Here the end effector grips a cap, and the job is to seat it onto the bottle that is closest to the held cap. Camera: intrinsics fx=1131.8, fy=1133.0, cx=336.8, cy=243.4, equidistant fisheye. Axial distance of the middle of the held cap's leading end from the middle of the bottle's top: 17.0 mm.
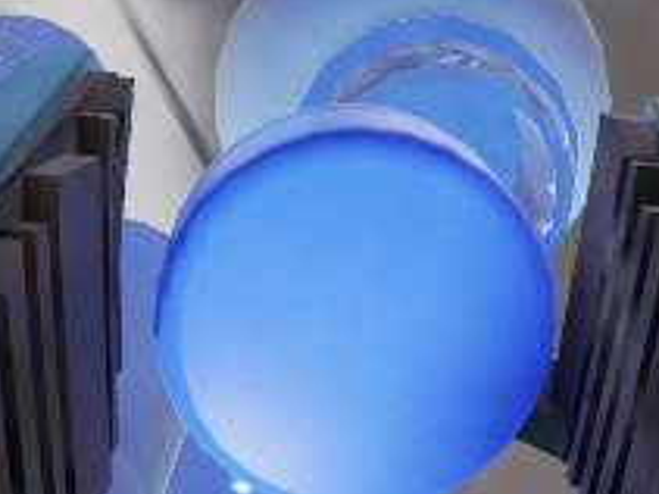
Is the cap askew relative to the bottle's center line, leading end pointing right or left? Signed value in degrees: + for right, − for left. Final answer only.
-3.8
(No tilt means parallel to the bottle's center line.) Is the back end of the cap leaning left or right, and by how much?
Right, 3.8°
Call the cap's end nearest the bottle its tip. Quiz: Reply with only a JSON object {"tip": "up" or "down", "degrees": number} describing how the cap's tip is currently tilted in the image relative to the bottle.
{"tip": "down", "degrees": 2.7}
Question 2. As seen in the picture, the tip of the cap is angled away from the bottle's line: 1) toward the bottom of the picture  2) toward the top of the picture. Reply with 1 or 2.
1
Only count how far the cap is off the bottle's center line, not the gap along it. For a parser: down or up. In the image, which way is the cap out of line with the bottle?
down
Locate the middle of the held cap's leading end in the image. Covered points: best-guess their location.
[347, 287]
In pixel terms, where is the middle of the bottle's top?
[447, 193]
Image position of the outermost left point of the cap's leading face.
[163, 289]
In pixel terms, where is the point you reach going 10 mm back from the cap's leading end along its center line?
[355, 322]
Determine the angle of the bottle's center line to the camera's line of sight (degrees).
13.1
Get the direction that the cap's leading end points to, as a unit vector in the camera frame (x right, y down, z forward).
[-0.05, -0.21, 0.98]
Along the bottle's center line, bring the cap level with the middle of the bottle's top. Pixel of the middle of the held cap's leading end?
[348, 234]
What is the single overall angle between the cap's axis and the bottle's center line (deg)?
4.7
